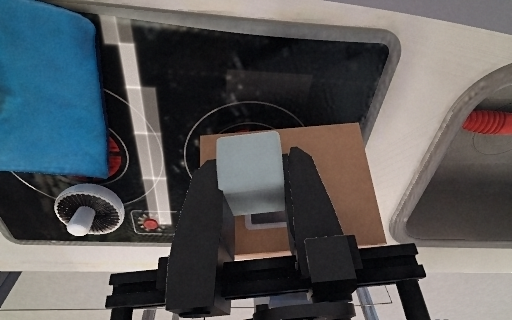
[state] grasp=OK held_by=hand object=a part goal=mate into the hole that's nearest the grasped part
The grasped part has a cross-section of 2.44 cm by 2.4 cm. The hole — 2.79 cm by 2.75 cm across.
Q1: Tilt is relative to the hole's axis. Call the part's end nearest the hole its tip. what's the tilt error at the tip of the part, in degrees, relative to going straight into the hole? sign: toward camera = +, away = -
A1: +8°
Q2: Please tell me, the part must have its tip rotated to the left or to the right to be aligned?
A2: To the left.
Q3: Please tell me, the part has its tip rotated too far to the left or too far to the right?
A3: Too far to the right.
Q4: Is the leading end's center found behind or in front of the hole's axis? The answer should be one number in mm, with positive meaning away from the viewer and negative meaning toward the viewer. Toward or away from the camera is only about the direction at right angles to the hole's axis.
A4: -4.2
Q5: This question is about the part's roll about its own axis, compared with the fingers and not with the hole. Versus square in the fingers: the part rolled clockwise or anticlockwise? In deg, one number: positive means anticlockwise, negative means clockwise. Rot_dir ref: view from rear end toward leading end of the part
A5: 0
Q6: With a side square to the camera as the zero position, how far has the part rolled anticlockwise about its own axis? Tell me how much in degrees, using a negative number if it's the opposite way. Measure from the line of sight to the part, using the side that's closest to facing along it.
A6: -8
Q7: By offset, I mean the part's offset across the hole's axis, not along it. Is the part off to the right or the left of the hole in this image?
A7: The left
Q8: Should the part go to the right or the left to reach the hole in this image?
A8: The right
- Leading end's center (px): [255, 188]
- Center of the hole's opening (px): [275, 195]
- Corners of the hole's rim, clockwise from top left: [246, 173], [299, 168], [306, 220], [250, 224]
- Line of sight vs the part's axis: 26°
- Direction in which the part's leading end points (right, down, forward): [0.10, 0.51, 0.86]
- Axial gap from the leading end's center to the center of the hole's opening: 27.2 mm
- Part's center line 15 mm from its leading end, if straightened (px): [254, 176]
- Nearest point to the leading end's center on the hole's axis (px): [276, 178]
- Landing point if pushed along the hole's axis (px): [257, 204]
